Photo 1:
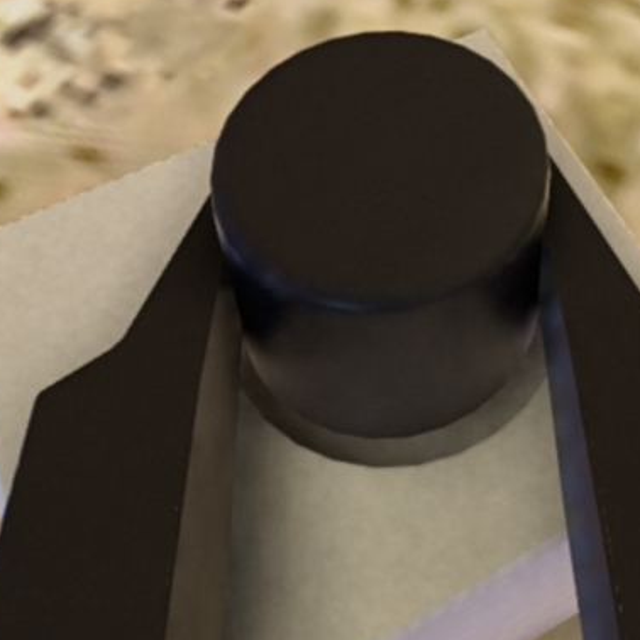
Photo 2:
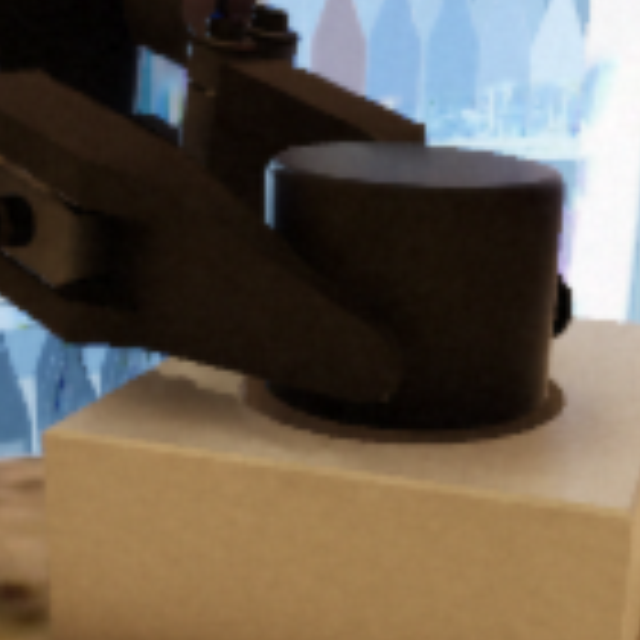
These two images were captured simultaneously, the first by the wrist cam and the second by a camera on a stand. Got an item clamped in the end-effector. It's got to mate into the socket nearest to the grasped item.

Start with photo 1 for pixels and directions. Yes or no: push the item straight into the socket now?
Yes. It's lined up and straight, so push it straight in.

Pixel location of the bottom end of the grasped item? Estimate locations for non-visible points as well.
(390, 291)

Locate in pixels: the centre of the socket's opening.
(395, 293)

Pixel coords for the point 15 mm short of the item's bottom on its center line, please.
(384, 207)

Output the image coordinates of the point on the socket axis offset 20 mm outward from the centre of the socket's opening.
(387, 182)

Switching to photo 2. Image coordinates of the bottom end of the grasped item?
(405, 382)

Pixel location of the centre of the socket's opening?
(402, 388)

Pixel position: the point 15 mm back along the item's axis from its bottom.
(412, 247)

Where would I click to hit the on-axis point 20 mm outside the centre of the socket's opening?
(410, 206)

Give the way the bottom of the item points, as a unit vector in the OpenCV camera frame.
[-0.05, 0.94, 0.33]

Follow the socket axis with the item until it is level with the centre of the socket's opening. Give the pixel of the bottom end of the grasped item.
(405, 387)

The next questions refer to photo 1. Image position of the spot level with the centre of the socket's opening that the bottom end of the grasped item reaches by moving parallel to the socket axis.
(391, 294)

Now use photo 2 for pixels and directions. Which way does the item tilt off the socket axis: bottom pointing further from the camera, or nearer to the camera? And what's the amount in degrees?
further, 0.8°
